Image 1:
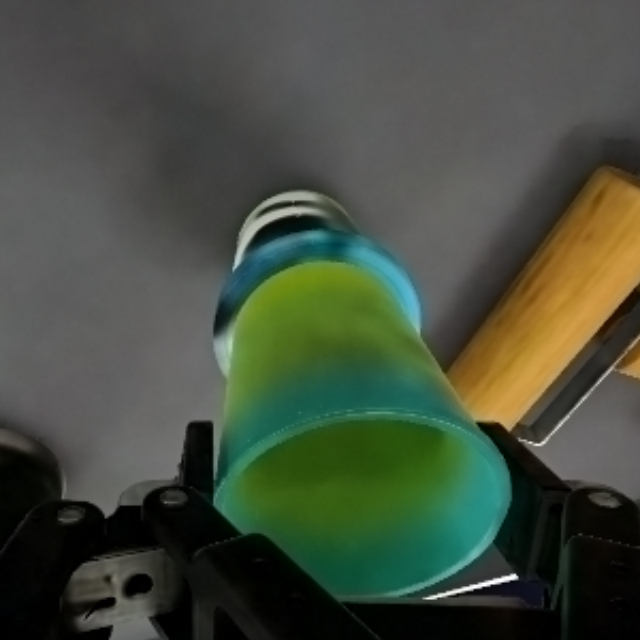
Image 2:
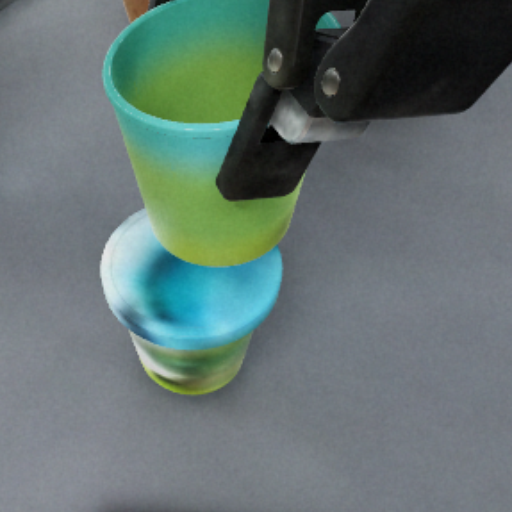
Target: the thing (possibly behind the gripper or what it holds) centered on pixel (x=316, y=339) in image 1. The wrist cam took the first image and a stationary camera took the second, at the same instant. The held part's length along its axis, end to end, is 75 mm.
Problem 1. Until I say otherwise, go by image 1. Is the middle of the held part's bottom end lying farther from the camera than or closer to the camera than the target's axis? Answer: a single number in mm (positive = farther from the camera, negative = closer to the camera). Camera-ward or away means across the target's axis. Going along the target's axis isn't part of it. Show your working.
Image 1: leading end at (315, 332), target at (316, 339)
Image 2: leading end at (218, 215), target at (187, 260)
Let g be the gap along the axis, d the offset away from image 1's camera, and s the offset to the right in image 1
s ≈ 0.4 mm
In image 1 it looks -2.0 mm out along the axis: 0.55 g + 0.84 d = -2.0
In image 2 it looks 17.3 mm out along the axis: 0.59 g - 0.47 d - 0.65 s = 17.3
Solving: g = 18.3 mm, d = -14.4 mm
Final answer: -14.4

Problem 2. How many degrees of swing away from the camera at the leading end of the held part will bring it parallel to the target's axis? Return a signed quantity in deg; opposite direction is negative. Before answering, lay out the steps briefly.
If it were straight, the held part would be seen about 33° from end-on
It's seen about 35° from end-on
Its back end leans 35 - 33 = 2° farther from the camera, so its leading end points closer to the camera
Final answer: 2
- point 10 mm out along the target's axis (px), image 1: (319, 355)
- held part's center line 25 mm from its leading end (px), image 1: (326, 382)
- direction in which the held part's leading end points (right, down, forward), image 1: [0.02, -0.64, 0.77]
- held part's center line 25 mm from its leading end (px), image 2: (217, 171)
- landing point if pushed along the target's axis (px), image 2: (217, 244)
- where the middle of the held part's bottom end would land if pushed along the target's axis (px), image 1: (309, 304)
